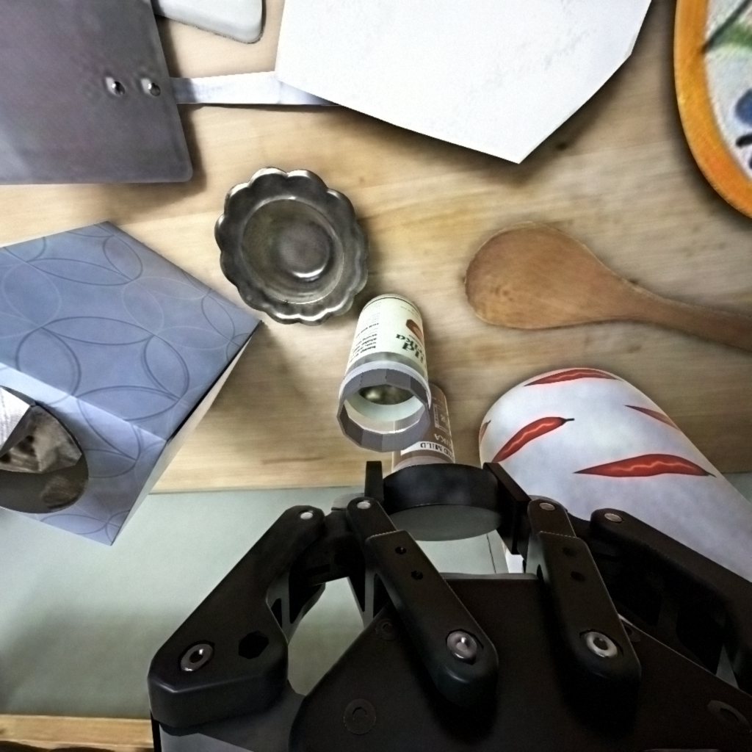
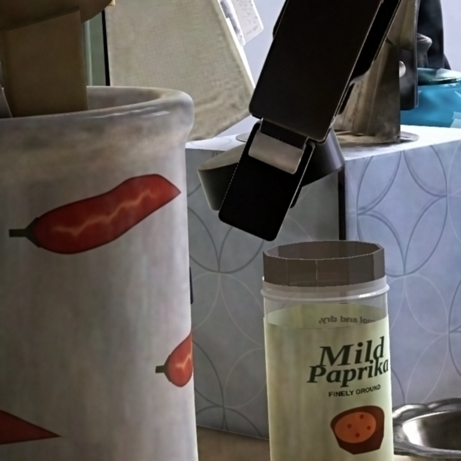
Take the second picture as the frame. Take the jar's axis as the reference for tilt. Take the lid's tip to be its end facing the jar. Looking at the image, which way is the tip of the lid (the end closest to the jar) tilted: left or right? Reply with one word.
right
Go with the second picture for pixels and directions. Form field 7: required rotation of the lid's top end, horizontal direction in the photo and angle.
Right, 17°
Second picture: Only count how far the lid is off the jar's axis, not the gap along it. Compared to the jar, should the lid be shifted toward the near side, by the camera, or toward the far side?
Toward the far side, 22.8 mm.
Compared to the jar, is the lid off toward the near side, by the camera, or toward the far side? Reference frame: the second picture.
Toward the near side, 22.8 mm.
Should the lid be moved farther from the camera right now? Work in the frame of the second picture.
Yes
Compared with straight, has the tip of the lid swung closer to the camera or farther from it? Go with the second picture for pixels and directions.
farther
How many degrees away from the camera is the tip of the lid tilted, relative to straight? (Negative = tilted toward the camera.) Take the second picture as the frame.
2°
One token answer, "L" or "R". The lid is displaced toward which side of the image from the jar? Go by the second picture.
L
